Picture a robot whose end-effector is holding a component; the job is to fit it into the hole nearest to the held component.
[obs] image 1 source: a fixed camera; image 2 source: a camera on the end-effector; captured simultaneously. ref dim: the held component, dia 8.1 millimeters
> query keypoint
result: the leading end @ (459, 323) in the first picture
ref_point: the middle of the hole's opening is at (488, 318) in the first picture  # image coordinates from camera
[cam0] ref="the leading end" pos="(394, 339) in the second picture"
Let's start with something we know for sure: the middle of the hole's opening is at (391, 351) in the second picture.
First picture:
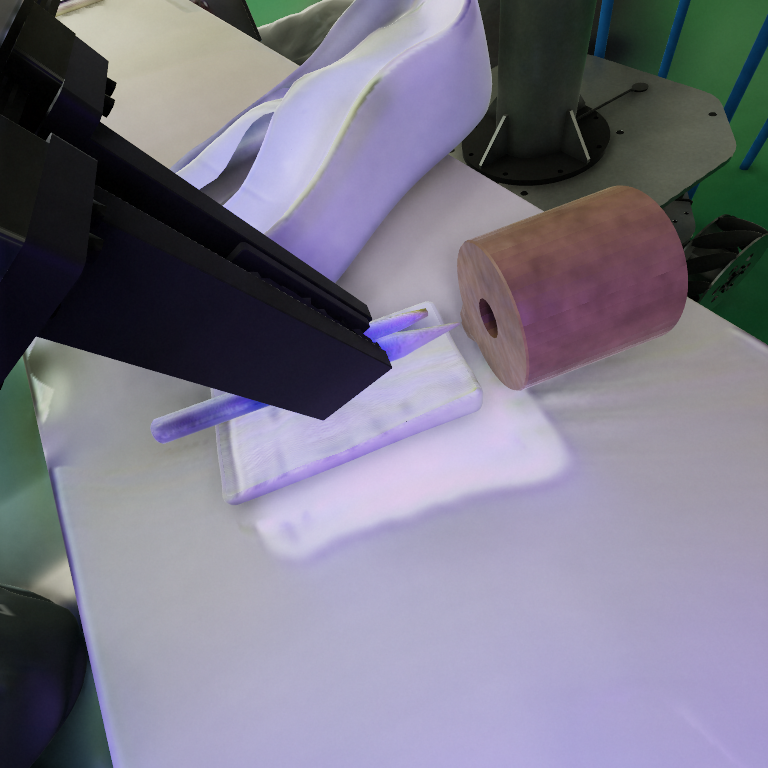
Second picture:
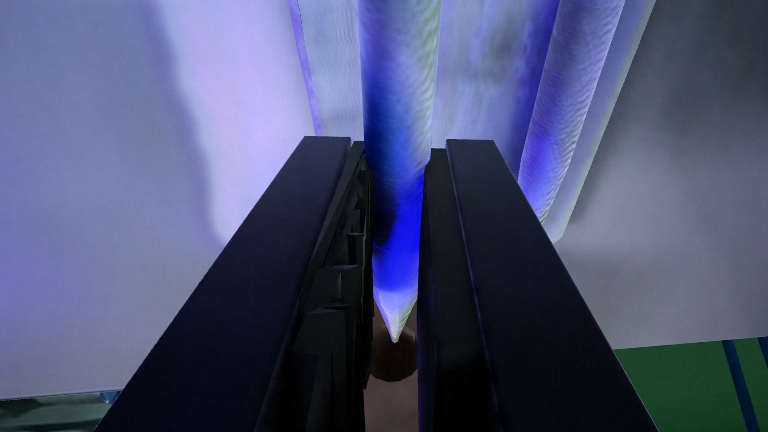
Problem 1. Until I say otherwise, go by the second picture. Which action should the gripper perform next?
It's lined up and straight, so slide it straight in.
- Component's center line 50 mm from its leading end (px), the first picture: (308, 377)
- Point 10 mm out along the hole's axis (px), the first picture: (458, 329)
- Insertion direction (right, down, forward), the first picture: [0.93, -0.36, 0.03]
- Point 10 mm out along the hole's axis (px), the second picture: (390, 330)
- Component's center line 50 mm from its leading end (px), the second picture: (397, 170)
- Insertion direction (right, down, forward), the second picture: [0.03, 0.61, 0.79]
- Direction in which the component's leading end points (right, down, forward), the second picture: [0.01, 0.60, 0.80]
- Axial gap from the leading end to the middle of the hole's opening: 9 mm
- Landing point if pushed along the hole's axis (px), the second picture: (395, 359)
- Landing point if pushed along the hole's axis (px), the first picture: (486, 312)
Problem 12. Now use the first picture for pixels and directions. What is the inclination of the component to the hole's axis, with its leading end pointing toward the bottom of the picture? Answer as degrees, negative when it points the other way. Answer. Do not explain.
+0.9
